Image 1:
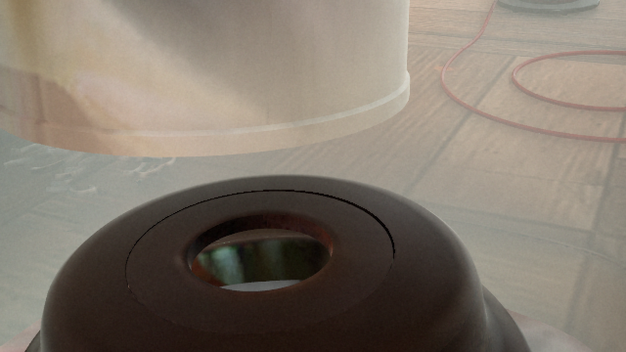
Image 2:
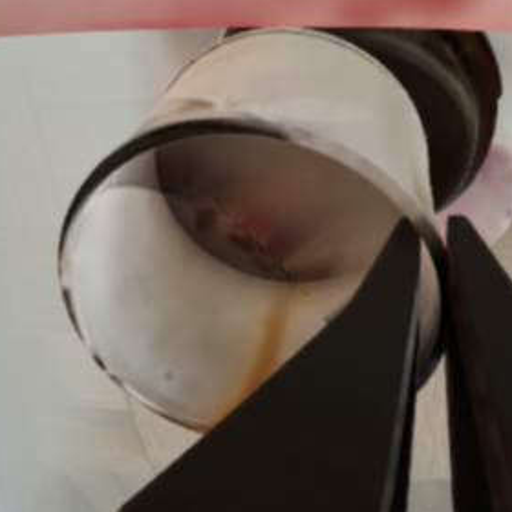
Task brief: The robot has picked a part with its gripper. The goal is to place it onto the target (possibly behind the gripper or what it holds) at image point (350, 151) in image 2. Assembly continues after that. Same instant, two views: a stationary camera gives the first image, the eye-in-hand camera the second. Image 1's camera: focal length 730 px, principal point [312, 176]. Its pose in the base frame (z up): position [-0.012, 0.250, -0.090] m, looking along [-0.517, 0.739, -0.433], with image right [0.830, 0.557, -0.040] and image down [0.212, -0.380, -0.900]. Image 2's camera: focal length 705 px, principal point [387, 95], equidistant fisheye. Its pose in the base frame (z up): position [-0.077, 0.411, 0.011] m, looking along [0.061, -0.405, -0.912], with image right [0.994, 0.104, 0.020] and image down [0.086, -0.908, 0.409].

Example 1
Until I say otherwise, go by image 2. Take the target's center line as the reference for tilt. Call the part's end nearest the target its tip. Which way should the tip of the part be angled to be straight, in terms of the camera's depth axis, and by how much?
Toward the camera, 5°
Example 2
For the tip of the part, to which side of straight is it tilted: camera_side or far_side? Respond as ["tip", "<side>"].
["tip", "far_side"]
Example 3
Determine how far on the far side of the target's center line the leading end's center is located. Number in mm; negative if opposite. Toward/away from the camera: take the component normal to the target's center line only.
-5.8
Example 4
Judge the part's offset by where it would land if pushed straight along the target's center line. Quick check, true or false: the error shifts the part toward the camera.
True
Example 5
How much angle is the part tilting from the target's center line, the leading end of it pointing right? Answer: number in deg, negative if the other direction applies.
1
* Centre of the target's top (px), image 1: [263, 245]
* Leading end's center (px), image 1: [206, 89]
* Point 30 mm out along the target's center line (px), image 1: [247, 53]
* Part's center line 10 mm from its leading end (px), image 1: [203, 24]
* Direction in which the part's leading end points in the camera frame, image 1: [0.00, 0.93, 0.36]
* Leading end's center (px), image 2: [287, 164]
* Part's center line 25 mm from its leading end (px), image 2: [272, 218]
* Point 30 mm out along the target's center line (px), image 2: [346, 216]
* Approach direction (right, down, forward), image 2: [-0.02, -0.41, 0.91]
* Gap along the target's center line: 20.7 mm
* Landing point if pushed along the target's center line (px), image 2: [296, 123]
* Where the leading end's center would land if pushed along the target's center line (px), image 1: [219, 205]
